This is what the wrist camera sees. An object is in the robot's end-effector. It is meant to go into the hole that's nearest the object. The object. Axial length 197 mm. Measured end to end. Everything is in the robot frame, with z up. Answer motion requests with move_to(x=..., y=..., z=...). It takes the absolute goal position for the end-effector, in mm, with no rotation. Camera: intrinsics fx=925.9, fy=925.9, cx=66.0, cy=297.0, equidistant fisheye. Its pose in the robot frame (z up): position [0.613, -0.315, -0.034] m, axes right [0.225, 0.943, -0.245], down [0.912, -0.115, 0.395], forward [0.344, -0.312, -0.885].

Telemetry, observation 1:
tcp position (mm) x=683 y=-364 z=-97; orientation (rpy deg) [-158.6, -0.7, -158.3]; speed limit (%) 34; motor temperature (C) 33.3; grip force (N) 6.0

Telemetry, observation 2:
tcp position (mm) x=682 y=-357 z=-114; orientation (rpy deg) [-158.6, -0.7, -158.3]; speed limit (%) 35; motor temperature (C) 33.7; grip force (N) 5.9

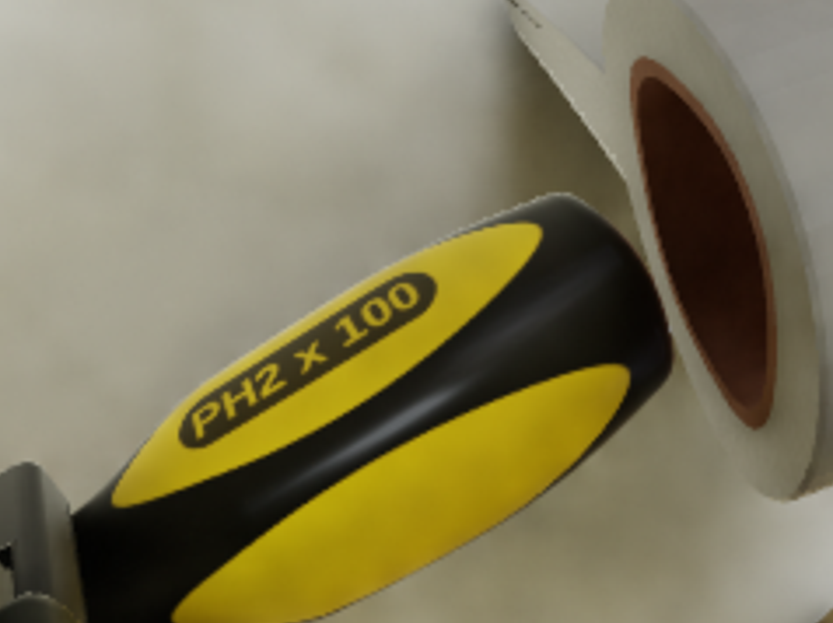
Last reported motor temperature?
33.7 C
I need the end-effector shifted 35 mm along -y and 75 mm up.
move_to(x=682, y=-392, z=-39)
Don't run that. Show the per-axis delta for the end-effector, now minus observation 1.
x=-1 y=7 z=-17
